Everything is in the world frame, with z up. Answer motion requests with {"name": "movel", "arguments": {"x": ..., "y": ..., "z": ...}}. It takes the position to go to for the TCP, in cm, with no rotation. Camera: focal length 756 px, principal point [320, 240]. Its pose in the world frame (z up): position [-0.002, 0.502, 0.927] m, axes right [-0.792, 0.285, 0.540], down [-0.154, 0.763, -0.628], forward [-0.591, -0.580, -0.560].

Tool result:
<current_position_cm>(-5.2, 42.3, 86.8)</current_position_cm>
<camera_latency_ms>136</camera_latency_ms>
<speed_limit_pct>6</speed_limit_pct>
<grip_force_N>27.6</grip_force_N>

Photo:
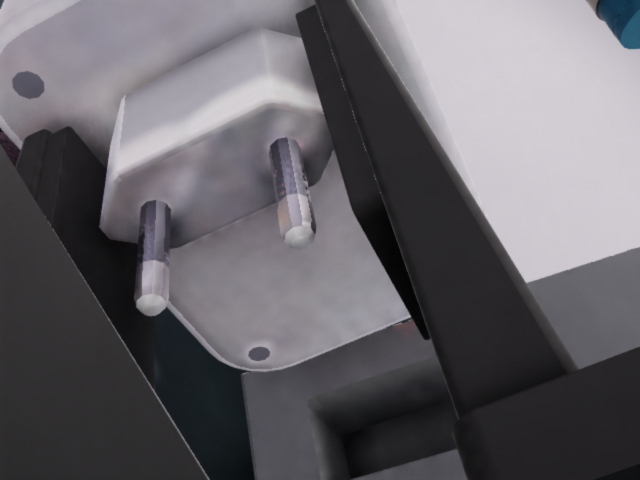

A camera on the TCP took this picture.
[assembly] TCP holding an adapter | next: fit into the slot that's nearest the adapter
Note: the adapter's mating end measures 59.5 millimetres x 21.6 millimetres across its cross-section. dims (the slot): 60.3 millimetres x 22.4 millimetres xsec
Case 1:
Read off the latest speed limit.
6%

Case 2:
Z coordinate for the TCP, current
86.8 cm

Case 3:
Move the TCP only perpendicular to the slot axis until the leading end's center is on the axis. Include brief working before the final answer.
Now at (-5.2, 42.3, 86.8)
Move by (-0.3, 1.5, 0.3)
x: -5.2 - 0.3 = -5.5
y: 42.3 + 1.5 = 43.8
z: 86.8 + 0.3 = 87.1
Answer: {"name": "movel", "arguments": {"x": -5.5, "y": 43.8, "z": 87.1}}
